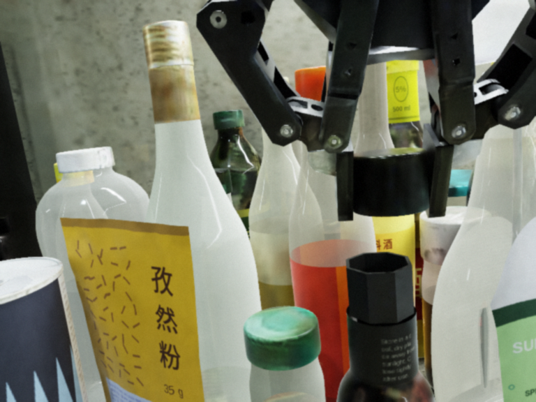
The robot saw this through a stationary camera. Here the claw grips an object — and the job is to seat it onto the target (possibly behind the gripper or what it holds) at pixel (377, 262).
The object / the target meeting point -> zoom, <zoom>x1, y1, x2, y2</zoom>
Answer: <zoom>260, 100, 470, 310</zoom>
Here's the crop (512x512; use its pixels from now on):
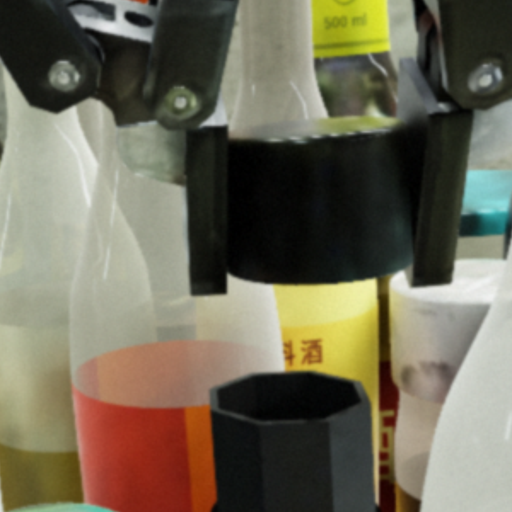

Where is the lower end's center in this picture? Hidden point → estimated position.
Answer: [317, 263]

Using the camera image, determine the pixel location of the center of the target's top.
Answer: [287, 395]

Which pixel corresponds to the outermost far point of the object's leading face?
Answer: [315, 245]

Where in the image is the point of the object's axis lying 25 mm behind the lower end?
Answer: [309, 129]

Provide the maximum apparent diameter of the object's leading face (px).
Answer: 190 px

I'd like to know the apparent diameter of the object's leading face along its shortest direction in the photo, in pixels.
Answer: 41 px

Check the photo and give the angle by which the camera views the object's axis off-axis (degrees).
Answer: 77.2 degrees

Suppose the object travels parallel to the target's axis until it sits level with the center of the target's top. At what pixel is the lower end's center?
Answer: [322, 367]

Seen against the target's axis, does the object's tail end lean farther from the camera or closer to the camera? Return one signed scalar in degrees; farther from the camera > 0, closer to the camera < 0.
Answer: 0.3

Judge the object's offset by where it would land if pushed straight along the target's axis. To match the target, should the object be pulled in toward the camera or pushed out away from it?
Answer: Pulled in

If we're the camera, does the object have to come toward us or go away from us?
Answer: toward us
